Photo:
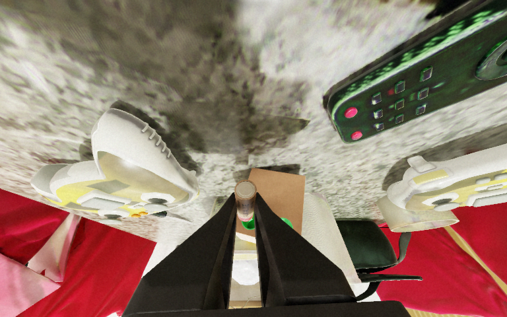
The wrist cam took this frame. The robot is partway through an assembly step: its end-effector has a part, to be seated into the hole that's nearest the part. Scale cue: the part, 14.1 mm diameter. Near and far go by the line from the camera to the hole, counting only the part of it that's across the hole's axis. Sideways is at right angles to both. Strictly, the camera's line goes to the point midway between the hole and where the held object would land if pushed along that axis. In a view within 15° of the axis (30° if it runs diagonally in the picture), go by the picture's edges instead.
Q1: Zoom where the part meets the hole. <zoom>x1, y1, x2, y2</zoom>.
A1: <zoom>190, 160, 290, 260</zoom>
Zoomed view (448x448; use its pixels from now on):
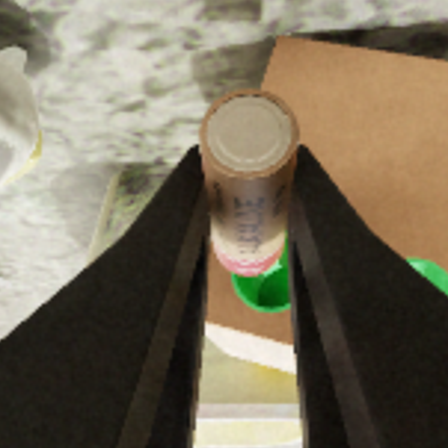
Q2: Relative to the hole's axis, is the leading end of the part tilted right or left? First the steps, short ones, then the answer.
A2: Leading end at (249, 241)
50 mm back along its center line: (249, 131)
If it were straight, that would be at (190, 134)
The difference has a component of 53.1 px right
At about 7.18 px/mm, that's 53.1 / 7.18 = 7.4 mm
Its back end leans asin(7.4 / 50) = 9° that way, so its leading end points left
Answer: Left
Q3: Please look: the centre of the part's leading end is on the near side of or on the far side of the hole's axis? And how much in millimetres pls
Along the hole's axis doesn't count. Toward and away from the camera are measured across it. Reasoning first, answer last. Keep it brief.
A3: Leading end at (249, 241), hole at (272, 267)
Gap along the axis ≈ 10.5 mm
Pushed straight in, it lands at (257, 256)
Its miss has a component of 17.5 px to the far side
Scale that way ≈ 4.72 px/mm
Offset = 17.5 / 4.72 = 3.7 mm
Answer: 3.7 mm to the far side
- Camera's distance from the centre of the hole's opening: 15.1 cm
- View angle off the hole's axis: 17°
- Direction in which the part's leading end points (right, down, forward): [-0.04, 0.61, 0.79]
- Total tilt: 10°
